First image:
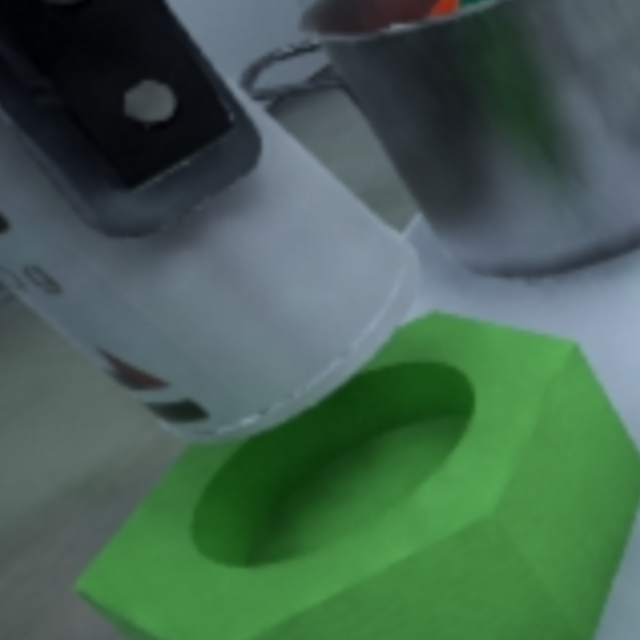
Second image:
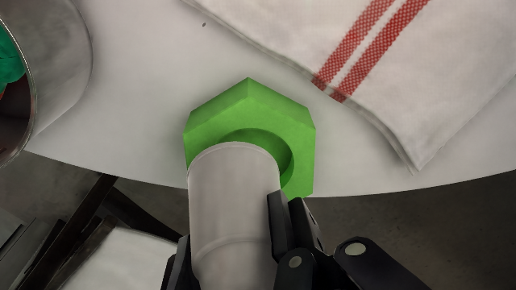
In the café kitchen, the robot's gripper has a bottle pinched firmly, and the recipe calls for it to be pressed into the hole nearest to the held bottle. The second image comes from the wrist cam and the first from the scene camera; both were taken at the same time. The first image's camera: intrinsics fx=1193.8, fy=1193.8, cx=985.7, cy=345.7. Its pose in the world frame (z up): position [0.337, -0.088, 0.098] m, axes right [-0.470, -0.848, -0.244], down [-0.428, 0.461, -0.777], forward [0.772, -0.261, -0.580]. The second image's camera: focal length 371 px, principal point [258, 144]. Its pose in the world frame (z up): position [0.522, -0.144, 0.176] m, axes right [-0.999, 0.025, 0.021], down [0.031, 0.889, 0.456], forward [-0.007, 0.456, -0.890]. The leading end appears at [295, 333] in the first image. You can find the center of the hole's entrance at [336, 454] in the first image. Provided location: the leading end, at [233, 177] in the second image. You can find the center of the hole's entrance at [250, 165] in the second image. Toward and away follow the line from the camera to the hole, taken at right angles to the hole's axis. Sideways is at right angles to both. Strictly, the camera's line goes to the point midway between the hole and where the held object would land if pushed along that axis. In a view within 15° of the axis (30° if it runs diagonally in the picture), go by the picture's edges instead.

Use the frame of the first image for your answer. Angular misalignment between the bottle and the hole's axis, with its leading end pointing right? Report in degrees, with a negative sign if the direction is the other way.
+8

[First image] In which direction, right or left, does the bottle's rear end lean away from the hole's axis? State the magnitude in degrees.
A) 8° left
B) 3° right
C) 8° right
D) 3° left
A

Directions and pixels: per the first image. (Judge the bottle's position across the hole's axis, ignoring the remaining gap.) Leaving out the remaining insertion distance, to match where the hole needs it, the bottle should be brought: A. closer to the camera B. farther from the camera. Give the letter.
A

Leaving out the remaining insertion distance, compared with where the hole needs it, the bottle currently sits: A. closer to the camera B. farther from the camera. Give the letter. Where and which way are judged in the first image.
B

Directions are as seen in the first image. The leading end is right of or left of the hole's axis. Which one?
right

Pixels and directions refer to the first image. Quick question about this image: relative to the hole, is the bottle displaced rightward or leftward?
It's displaced rightward.

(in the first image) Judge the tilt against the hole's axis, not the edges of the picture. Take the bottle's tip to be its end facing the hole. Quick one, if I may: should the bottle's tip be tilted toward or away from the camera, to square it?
Toward

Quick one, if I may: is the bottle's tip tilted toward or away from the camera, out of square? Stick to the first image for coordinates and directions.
Away
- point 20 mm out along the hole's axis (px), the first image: [261, 357]
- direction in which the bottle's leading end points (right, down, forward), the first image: [0.31, 0.68, 0.67]
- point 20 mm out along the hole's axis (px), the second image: [250, 185]
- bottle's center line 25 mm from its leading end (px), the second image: [235, 212]
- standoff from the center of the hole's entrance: 18 mm
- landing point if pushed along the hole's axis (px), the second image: [234, 159]
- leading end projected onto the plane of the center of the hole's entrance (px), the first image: [357, 417]

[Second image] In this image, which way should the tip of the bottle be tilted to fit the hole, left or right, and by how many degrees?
Right, 5 degrees

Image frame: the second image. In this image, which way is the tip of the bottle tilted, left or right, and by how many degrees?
Left, 5 degrees
